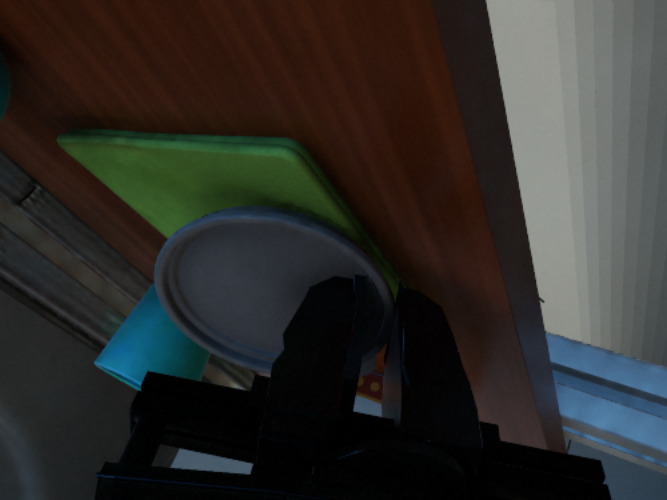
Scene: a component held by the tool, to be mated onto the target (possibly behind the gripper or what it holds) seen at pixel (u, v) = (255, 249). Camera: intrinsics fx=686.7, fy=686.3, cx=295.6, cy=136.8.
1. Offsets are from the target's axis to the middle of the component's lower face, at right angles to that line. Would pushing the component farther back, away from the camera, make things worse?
No

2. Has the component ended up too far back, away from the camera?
No

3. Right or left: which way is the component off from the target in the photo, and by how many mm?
Right, 10.3 mm

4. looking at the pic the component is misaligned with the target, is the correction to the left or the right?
to the left

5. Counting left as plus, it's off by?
-10.3 mm

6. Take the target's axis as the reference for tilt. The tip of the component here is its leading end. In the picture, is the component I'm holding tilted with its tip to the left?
Yes

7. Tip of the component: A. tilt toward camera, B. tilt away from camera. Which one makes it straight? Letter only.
A

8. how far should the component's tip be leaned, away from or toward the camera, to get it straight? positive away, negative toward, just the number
-25°
